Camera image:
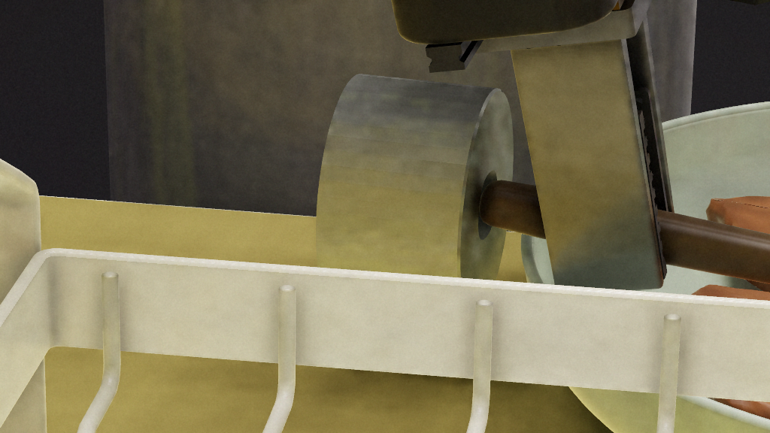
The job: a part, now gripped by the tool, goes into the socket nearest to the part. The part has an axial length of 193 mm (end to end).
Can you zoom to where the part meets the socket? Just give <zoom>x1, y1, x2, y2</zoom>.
<zoom>410, 120, 570, 280</zoom>
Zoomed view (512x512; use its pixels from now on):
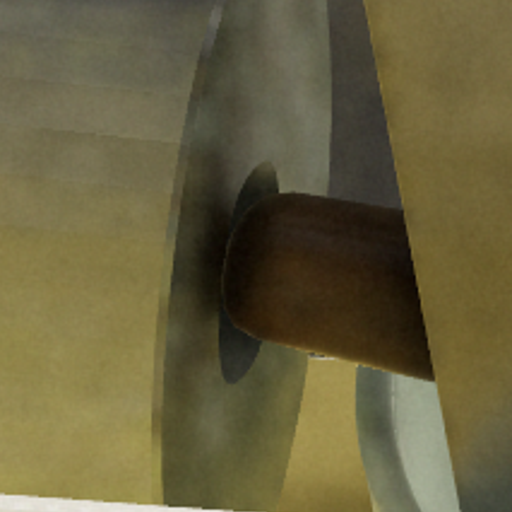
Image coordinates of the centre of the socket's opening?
[249, 272]
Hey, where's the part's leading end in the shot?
[231, 257]
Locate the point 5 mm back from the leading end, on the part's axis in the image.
[300, 271]
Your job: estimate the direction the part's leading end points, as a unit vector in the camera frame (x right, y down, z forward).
[-0.96, -0.19, 0.19]
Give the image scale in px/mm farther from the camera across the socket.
2.8
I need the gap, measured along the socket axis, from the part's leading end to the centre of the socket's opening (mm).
0.5
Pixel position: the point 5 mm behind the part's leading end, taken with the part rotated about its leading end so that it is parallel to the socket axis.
[300, 265]
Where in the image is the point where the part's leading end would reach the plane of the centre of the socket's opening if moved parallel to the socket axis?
[223, 256]
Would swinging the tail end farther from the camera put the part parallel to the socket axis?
no
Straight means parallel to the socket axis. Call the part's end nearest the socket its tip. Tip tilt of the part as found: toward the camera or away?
As found, the tip is tilted 3° toward the camera.
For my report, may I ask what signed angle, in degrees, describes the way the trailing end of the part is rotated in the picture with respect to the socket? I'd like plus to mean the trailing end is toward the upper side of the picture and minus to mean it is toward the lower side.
-4°
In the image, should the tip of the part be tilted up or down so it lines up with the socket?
down
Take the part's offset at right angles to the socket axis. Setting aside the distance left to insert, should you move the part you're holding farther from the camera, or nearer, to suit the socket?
Farther
